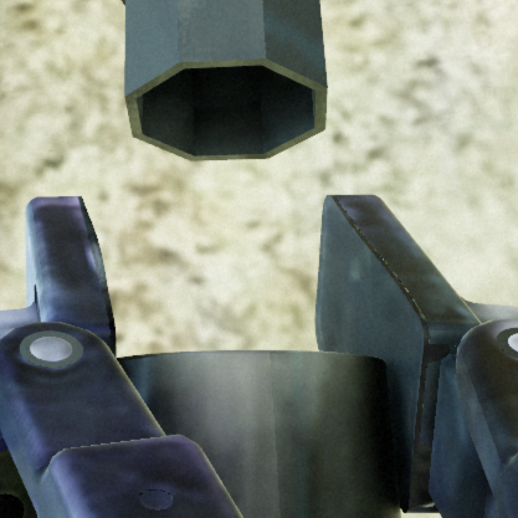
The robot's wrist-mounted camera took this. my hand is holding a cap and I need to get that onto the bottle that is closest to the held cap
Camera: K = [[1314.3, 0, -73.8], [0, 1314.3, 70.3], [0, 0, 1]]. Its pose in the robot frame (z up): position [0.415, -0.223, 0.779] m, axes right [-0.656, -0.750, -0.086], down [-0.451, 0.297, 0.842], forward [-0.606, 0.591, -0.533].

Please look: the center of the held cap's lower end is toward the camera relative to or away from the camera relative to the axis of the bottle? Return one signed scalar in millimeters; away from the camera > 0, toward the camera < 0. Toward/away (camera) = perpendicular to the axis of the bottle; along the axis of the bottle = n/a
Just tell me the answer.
-3
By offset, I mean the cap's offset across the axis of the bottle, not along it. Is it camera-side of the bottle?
Yes.
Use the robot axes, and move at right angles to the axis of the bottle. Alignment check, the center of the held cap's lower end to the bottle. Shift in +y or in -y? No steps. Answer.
+y
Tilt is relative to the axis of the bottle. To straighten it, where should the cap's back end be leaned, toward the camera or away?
It should be leaned toward the camera.
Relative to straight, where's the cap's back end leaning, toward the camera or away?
It's leaning away from the camera.
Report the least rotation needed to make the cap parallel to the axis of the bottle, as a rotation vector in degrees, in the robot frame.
[6, 14, 0]
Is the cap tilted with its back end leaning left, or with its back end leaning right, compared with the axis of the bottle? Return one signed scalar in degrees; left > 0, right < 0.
-1
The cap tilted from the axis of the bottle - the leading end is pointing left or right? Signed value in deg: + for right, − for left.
-1
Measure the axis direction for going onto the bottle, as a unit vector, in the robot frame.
[0.00, 0.00, -1.00]
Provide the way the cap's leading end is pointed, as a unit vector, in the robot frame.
[0.24, -0.11, -0.97]
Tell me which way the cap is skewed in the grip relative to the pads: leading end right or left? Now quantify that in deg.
right, 1°
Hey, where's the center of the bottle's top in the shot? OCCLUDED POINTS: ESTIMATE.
(225, 113)
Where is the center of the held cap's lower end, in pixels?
(236, 364)
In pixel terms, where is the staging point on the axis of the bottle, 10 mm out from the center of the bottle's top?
(228, 182)
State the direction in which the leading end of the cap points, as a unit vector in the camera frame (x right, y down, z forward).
[0.01, -0.95, 0.31]
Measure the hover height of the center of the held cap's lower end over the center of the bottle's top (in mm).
35 mm
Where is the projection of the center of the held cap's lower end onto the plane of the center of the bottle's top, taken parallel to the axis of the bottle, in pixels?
(225, 100)
